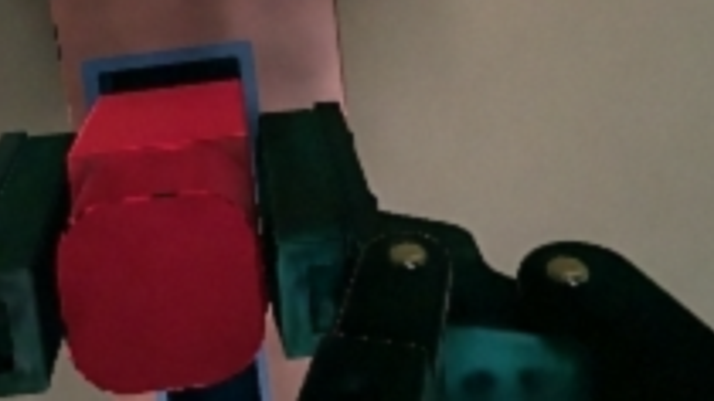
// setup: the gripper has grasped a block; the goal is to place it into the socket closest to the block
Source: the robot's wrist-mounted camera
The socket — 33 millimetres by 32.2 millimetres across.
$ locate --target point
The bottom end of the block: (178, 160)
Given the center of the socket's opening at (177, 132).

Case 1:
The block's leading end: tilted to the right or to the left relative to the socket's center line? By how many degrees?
right, 1.2°
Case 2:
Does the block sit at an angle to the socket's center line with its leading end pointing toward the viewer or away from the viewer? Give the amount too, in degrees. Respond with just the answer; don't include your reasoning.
away, 7.9°
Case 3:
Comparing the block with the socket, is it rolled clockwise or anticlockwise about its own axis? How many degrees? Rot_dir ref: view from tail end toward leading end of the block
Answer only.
clockwise, 0.4°
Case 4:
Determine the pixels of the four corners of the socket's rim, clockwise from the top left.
(96, 73), (238, 55), (254, 188), (117, 206)
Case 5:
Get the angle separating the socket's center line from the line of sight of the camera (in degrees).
24.9°
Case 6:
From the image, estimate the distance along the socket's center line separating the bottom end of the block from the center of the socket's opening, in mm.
13 mm
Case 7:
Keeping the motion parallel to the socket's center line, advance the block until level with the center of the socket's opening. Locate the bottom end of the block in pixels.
(180, 133)
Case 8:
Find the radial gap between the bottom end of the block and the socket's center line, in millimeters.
1 mm
